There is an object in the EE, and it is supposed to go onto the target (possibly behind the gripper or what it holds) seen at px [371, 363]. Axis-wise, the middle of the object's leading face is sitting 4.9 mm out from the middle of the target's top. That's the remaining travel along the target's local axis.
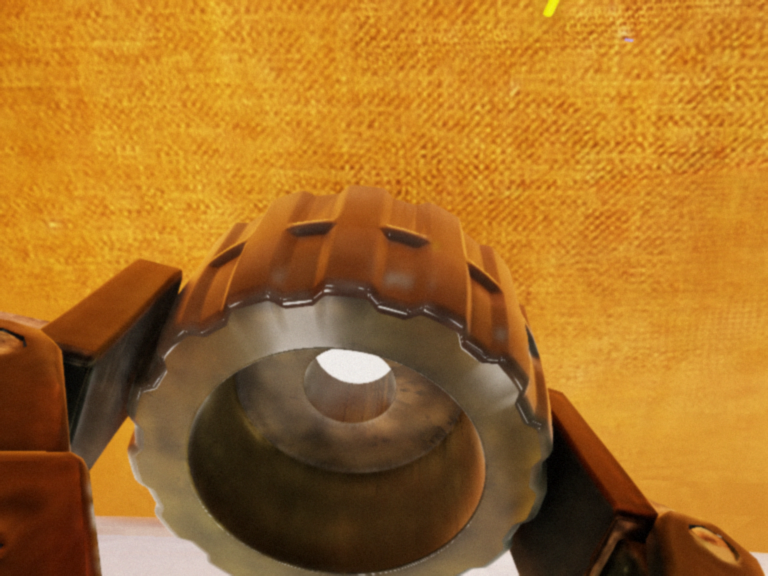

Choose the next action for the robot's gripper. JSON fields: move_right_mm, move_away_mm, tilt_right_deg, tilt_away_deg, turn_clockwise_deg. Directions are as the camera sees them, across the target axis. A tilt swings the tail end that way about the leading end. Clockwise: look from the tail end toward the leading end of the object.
{"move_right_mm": 3.1, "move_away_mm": 6.2, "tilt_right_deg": 1, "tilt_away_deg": -5, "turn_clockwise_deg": 0}

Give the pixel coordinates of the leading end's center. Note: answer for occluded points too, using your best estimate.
[356, 346]

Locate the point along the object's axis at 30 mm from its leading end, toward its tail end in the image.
[336, 466]

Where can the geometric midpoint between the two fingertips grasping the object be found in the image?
[340, 372]

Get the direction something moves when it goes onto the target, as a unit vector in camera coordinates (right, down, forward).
[0.02, -0.39, 0.92]

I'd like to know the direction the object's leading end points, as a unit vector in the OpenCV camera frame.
[0.05, -0.46, 0.88]

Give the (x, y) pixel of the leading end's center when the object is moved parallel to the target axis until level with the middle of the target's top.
[358, 333]

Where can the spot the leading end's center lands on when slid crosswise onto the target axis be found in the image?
[370, 377]

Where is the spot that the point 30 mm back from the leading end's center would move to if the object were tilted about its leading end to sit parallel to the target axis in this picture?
[342, 452]
